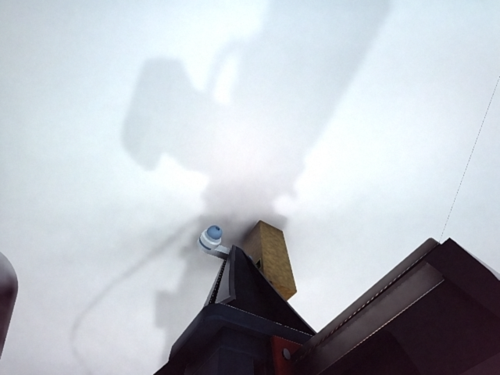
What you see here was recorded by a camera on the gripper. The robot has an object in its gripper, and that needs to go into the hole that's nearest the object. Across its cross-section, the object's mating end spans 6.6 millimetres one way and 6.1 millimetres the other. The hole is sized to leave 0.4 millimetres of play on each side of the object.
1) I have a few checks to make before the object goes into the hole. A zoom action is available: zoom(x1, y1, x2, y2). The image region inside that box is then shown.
zoom(180, 210, 280, 310)
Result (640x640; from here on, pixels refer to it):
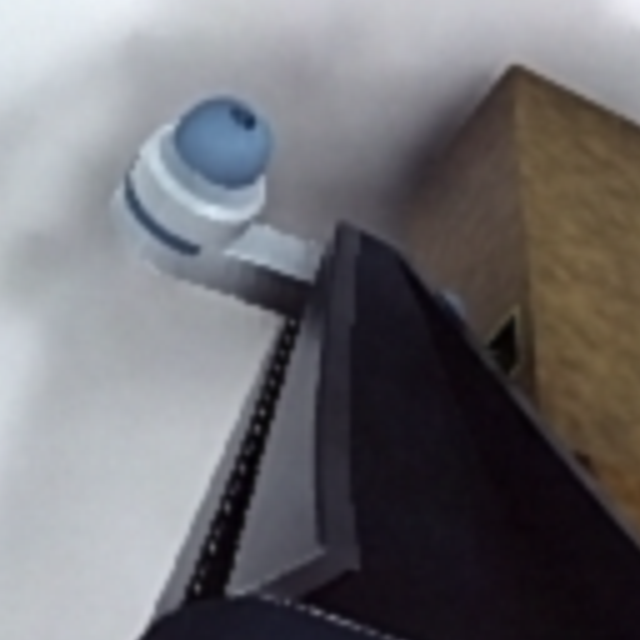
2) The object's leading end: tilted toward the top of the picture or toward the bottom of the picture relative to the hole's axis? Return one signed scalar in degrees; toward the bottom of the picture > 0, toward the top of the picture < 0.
-0.8
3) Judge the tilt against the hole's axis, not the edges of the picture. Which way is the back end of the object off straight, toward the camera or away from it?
Toward the camera, by 3.3°.
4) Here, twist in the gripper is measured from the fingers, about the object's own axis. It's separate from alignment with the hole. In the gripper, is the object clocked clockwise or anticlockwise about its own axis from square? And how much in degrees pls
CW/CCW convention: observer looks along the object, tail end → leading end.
Can't tell exactly from this view: somewhere between 11.0° clockwise and 28.0° anticlockwise. I'd look again from closer, or from another side.
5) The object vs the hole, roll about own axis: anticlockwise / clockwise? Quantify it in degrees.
Unclear from this view: probably between 3.0° clockwise and 35.0° anticlockwise. A closer look or another angle would help.
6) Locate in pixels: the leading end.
(451, 336)
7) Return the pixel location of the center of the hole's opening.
(501, 355)
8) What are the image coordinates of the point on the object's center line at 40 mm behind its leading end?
(132, 207)
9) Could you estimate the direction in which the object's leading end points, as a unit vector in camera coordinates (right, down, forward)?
[0.84, 0.46, 0.30]
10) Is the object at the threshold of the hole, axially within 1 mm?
no
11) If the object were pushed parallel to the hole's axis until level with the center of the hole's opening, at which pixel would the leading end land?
(507, 360)
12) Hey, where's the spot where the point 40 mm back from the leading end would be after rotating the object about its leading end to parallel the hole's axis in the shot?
(131, 200)
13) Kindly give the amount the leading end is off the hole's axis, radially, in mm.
2.0 mm
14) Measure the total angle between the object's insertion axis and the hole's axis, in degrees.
3.4°
